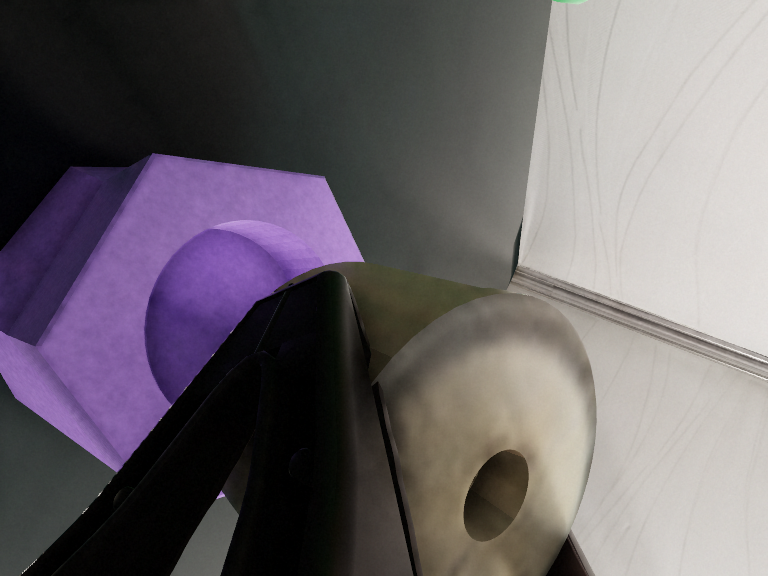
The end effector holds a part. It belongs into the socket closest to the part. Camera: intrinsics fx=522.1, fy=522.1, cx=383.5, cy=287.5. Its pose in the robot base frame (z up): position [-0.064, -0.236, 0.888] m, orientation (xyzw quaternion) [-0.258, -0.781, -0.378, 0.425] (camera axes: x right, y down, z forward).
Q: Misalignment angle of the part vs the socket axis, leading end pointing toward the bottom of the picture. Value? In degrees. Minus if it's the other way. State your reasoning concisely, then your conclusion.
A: Leading end at (344,398)
30 mm back along its center line: (462,473)
If it were straight, that would be at (478,431)
The difference has a component of 43.7 px toward the bottom of the picture
At about 7.59 px/mm, that's 43.7 / 7.59 = 5.8 mm
Its tail end leans asin(5.8 / 30) = 11° that way, so its leading end points toward the top of the picture
=> -11
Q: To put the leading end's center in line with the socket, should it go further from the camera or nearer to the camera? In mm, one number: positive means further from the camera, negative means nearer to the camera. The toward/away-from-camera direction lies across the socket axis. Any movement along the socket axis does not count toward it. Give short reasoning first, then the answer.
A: Leading end at (344,398), socket at (255,326)
Gap along the axis ≈ 38.5 mm
Pushed straight in, it lands at (242,374)
Its miss has a component of 3.0 px nearer to the camera
Scale that way ≈ 3.81 px/mm
Offset = 3.0 / 3.81 = 0.8 mm
=> 0.8
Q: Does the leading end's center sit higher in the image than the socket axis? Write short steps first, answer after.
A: Leading end at (344,398), socket at (255,326)
Gap along the axis ≈ 38.5 mm
Pushed straight in, it lands at (242,374)
Its miss has a component of 49.5 px toward the bottom of the picture
Scale that way ≈ 4.28 px/mm
Offset = 49.5 / 4.28 = 11.6 mm
=> no
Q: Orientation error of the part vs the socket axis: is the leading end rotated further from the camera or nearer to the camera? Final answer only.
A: further
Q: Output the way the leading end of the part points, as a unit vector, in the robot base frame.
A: [-0.19, 0.49, -0.85]
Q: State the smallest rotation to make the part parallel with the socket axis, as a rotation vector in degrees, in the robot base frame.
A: [3, -9, -6]
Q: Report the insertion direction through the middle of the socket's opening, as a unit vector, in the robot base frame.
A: [0.00, 0.55, -0.84]
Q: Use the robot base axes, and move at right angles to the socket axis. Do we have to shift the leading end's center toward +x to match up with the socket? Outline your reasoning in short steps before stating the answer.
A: Move toward the bottom of the picture ≈ -11.6 mm, along [0.86, 0.43, 0.28]
Move further from the camera ≈ 0.8 mm, along [-0.51, 0.72, 0.47]
x: -11.6 × 0.86 + 0.8 × -0.51 = -10.4 mm
=> no
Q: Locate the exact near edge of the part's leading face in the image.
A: (211,381)
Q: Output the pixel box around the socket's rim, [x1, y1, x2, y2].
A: [144, 220, 339, 433]
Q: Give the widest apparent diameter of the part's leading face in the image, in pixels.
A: 288 px
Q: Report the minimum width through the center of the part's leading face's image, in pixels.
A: 220 px
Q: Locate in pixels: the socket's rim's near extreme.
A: (147,304)
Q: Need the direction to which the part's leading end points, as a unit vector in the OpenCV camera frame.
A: [-0.59, -0.17, 0.79]
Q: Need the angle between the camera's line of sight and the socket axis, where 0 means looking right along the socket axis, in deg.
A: 29°
